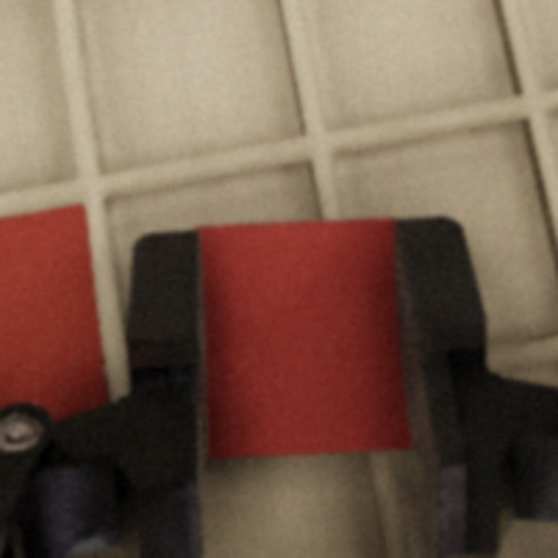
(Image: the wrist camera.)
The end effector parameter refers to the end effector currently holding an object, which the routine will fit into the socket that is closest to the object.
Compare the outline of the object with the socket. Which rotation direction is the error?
Clockwise
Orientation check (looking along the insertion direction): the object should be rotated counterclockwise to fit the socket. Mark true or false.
True
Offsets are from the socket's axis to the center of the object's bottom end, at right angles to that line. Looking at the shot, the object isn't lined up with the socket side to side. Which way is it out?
Right
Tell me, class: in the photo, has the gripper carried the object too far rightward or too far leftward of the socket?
It has carried it too far rightward.
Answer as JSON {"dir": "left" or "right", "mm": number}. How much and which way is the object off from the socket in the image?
{"dir": "right", "mm": 9}
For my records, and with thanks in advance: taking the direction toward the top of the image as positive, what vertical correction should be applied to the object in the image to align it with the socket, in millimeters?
+5 mm
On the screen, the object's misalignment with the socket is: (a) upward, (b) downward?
(b) downward
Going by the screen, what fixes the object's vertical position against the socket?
Bring it higher
